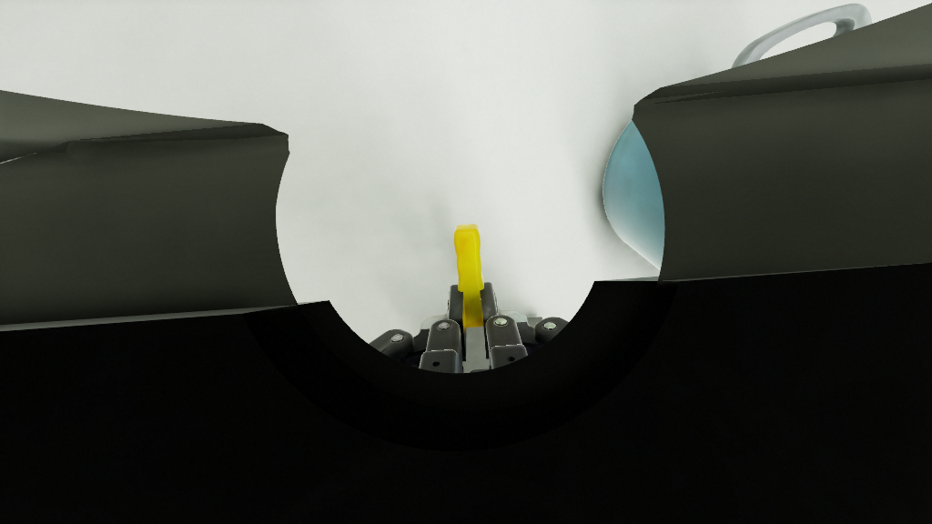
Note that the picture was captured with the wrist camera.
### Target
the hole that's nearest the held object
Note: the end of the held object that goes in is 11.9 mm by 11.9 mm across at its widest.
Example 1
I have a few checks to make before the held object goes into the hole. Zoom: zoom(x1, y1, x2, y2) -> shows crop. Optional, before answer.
zoom(380, 240, 570, 430)
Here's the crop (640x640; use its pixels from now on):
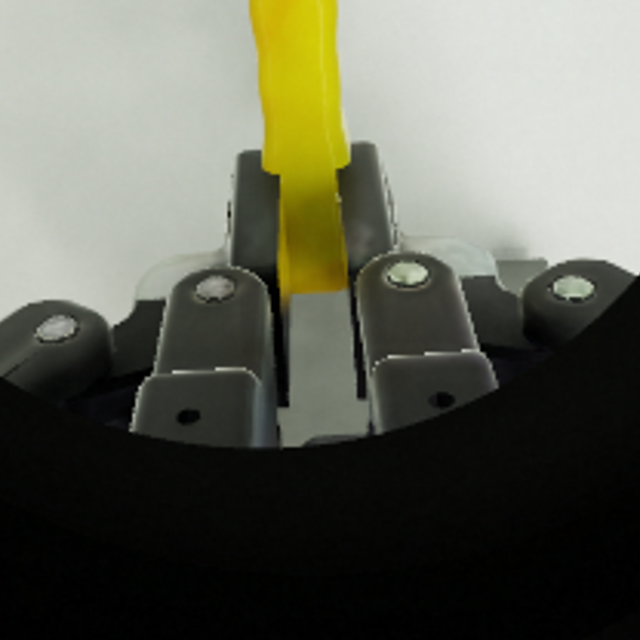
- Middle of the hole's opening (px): [348, 466]
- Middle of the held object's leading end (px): [316, 279]
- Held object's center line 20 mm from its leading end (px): [307, 166]
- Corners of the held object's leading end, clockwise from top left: [283, 261], [351, 258], [351, 297], [280, 300]
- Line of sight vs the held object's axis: 57°
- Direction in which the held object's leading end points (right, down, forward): [0.08, 0.91, 0.40]
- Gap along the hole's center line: 34.5 mm
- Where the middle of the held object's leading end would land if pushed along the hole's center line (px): [331, 453]

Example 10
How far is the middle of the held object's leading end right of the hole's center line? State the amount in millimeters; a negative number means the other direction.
-2.5

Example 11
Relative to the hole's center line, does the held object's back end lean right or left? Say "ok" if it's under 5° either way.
ok

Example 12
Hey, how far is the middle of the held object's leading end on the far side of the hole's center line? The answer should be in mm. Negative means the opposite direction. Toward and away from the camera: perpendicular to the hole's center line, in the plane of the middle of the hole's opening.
3.5

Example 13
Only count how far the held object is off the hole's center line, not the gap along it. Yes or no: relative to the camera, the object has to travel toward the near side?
Yes

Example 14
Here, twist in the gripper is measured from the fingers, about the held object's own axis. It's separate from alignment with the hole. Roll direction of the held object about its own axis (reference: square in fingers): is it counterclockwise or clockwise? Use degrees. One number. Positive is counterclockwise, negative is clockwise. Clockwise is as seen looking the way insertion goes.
-3
